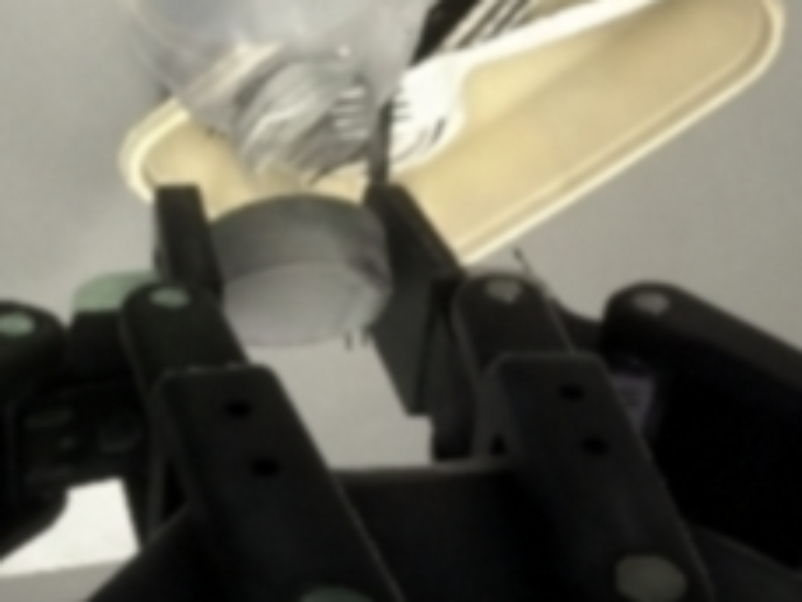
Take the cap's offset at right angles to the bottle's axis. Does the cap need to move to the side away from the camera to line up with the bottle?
No
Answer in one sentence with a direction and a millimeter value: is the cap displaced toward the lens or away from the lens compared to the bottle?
It is displaced 6 mm away from the lens.
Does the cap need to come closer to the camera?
Yes.
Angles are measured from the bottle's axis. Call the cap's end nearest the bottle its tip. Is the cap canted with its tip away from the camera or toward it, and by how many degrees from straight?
Tip toward the camera, 11°
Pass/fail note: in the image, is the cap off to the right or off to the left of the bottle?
Off to the left
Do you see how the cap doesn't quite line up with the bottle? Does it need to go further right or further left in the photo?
It needs to go further right.
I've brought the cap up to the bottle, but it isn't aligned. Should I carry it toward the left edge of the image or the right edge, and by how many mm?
The right edge, 6 mm
